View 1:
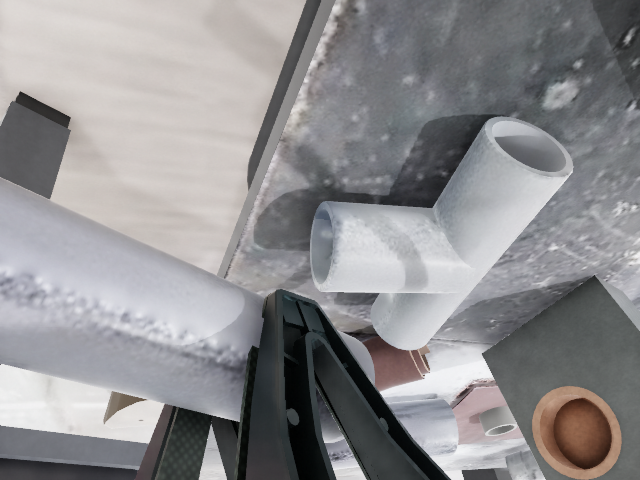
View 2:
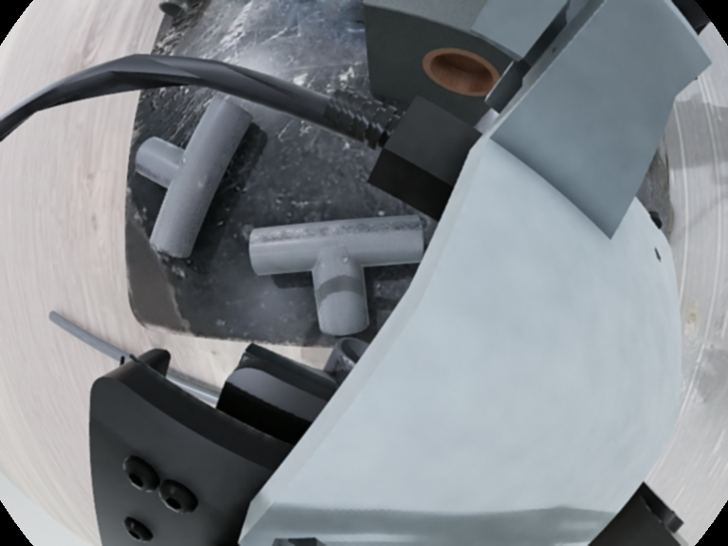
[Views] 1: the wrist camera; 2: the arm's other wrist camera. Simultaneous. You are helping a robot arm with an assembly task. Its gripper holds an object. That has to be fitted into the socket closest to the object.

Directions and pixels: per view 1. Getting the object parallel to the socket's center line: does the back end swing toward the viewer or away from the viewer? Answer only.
Away
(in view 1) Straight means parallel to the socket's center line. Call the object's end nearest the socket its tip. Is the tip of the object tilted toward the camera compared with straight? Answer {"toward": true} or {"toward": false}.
{"toward": false}
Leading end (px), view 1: (335, 387)
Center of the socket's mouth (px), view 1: (573, 431)
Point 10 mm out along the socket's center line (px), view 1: (561, 428)
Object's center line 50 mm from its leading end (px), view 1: (160, 326)
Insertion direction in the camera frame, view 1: [0.77, 0.31, 0.55]
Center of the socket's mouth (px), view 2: (461, 73)
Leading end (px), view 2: (366, 354)
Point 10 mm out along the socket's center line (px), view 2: (456, 91)
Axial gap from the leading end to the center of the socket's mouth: 127.0 mm
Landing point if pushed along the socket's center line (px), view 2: (461, 74)
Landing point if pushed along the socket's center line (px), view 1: (573, 430)
